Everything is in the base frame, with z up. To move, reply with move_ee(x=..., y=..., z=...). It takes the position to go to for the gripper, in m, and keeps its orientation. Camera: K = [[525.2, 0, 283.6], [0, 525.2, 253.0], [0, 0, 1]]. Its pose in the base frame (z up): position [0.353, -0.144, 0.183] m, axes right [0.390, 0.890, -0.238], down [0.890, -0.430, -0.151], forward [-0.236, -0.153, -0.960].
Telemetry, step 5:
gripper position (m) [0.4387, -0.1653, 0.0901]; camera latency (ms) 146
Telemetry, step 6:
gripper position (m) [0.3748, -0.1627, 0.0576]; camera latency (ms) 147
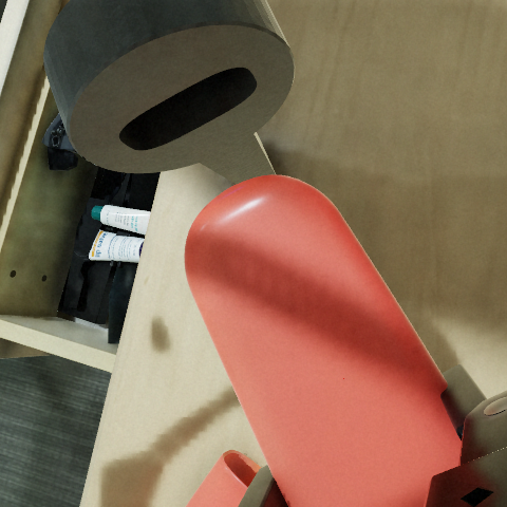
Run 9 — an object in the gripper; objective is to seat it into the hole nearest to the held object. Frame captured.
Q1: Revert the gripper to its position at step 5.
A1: move_ee(x=0.4387, y=-0.1653, z=0.0901)
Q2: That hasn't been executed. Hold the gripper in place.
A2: move_ee(x=0.3748, y=-0.1627, z=0.0576)
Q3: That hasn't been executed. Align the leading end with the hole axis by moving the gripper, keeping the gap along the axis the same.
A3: move_ee(x=0.3748, y=-0.1666, z=0.0501)
